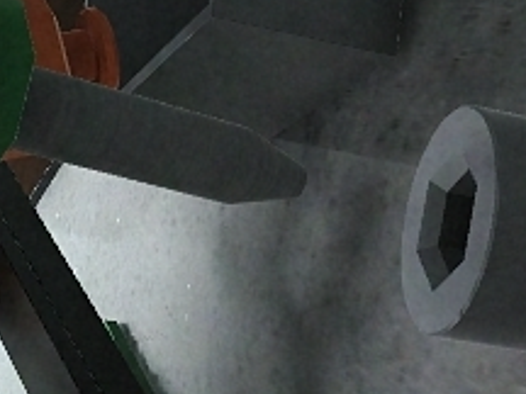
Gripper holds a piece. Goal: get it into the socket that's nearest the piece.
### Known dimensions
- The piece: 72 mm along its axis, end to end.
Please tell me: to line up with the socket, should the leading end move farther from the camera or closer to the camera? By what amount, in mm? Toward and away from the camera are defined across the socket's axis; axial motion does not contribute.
Farther, 2 mm
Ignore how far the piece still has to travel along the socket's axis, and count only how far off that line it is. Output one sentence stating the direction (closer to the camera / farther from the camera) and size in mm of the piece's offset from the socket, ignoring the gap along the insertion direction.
The piece is 2 mm closer to the camera.
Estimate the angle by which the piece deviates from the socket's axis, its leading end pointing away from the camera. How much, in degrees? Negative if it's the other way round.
+18
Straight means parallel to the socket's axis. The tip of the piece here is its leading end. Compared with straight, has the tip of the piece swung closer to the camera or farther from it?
farther
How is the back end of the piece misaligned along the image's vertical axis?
Tilted up
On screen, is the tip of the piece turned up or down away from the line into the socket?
down
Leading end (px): (298, 182)
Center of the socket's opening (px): (446, 219)
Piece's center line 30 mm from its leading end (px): (3, 101)
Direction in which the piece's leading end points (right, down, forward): [0.76, 0.26, 0.60]
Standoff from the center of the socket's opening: 15 mm
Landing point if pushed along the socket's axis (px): (454, 212)
